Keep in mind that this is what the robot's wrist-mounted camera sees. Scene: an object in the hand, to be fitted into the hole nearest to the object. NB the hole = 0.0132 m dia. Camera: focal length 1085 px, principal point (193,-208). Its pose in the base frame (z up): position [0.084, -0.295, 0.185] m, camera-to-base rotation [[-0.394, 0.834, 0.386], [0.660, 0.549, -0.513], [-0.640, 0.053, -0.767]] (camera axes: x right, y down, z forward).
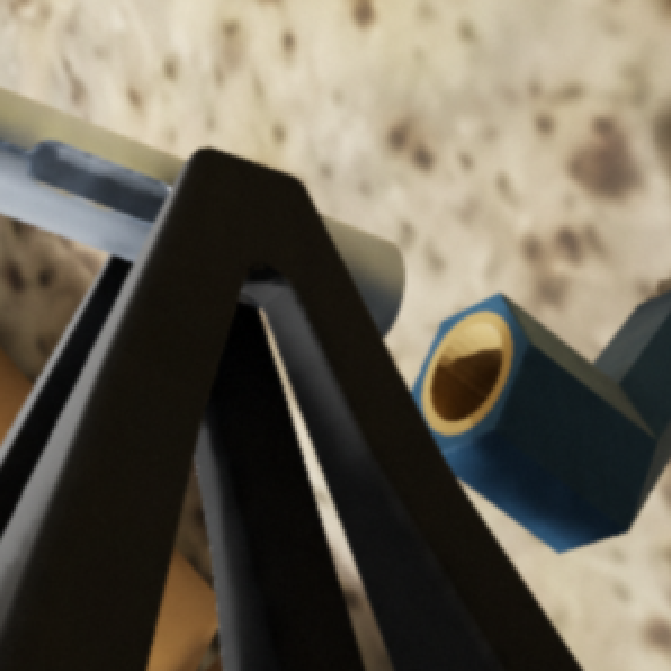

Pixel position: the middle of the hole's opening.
(466,371)
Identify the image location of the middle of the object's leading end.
(375,292)
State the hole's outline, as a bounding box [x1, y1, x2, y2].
[431, 323, 502, 421]
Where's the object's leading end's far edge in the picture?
(353,276)
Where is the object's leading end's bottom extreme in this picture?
(357,344)
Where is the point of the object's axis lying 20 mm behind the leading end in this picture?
(234,238)
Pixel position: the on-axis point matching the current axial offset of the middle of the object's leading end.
(351,283)
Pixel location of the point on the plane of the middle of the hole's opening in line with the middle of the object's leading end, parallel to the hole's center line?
(494,384)
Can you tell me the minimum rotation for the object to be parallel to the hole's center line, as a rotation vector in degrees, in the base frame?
[10, -8, -7]
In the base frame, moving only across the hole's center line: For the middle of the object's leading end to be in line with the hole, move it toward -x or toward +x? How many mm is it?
4.4 mm +x
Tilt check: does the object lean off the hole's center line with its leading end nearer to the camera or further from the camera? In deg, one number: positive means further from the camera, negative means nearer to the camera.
3
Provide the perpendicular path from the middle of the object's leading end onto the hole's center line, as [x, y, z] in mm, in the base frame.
[4.4, -3.6, -3.1]
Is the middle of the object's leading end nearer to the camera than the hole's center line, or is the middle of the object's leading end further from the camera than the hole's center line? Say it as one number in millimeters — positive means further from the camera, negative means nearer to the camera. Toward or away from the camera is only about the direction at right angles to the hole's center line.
-6.4
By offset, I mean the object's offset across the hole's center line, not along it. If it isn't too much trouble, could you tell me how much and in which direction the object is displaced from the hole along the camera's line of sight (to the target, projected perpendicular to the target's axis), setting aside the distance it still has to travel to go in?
6.4 mm toward the camera
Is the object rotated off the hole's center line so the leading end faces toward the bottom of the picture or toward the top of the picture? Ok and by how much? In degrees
14° up
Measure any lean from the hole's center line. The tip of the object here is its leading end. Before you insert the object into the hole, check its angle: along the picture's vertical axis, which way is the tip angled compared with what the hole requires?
Up
